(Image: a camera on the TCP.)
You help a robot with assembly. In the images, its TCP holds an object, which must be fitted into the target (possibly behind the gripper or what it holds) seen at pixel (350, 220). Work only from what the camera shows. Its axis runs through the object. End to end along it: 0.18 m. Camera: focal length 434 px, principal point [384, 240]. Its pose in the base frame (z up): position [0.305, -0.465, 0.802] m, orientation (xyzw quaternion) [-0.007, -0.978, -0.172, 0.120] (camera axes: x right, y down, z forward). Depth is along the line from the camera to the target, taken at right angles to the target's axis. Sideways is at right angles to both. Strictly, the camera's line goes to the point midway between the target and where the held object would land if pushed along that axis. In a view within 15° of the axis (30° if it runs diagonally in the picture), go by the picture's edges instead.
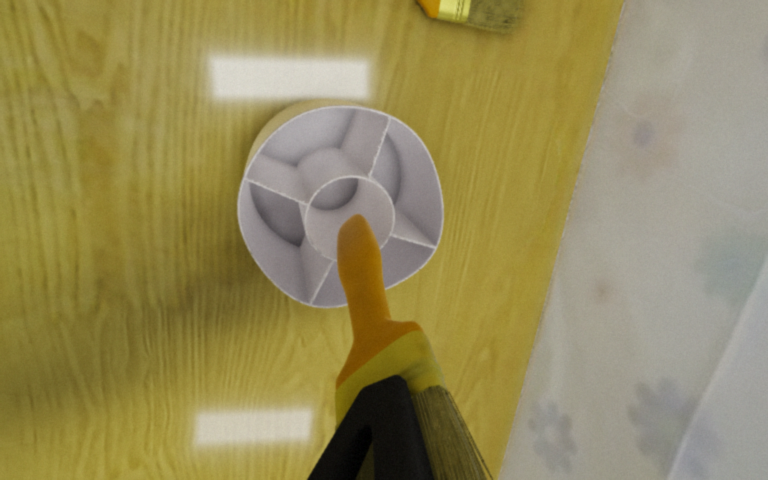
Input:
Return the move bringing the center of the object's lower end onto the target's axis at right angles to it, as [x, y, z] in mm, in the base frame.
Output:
[-0.2, 0.2, 0.0]

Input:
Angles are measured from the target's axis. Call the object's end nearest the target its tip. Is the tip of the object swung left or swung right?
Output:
It's swung right.

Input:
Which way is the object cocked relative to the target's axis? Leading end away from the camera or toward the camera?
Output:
toward

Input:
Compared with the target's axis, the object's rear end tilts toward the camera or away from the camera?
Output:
away

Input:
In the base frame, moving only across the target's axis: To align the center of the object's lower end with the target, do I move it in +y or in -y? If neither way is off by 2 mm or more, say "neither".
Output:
neither

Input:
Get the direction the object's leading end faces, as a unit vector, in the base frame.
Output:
[-0.09, -0.11, -0.99]

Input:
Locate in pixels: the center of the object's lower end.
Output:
[351, 221]

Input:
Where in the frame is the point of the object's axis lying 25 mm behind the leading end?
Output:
[355, 241]

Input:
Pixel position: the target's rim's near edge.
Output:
[329, 183]

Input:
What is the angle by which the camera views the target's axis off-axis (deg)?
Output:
20

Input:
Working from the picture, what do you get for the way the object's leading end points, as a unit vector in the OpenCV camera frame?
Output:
[-0.15, -0.44, 0.89]

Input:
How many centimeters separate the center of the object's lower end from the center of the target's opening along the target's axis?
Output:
0.3 cm

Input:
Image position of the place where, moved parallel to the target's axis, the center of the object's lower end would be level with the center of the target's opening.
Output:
[350, 220]

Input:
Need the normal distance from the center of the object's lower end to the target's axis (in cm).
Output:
0.0
